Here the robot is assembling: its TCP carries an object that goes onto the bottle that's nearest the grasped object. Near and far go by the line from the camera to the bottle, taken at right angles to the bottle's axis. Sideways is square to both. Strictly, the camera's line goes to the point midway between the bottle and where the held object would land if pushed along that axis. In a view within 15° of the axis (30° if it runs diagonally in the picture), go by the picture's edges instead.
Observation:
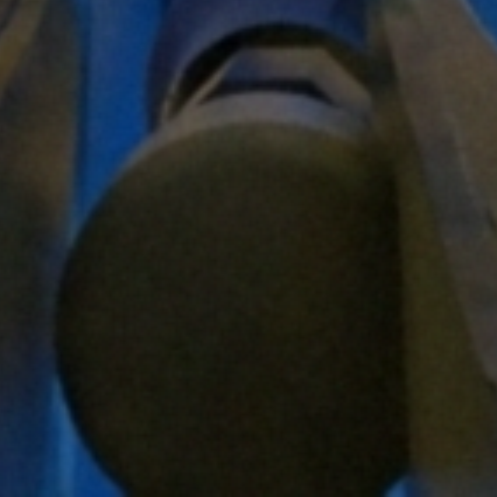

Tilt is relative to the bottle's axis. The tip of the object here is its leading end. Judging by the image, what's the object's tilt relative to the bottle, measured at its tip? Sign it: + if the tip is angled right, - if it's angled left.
-2.6°
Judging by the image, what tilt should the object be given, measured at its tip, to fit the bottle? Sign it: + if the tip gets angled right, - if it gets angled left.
2.6°
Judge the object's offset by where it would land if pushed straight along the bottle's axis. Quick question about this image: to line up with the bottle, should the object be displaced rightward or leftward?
It should be displaced leftward.
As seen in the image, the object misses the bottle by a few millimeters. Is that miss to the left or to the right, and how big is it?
To the right, 2.2 mm
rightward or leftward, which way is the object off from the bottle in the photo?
rightward
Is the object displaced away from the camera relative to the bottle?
No
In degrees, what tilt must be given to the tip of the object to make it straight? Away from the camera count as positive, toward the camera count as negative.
-6.6°
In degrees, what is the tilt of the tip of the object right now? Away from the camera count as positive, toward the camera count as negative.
+6.6°
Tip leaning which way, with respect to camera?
Away from the camera.
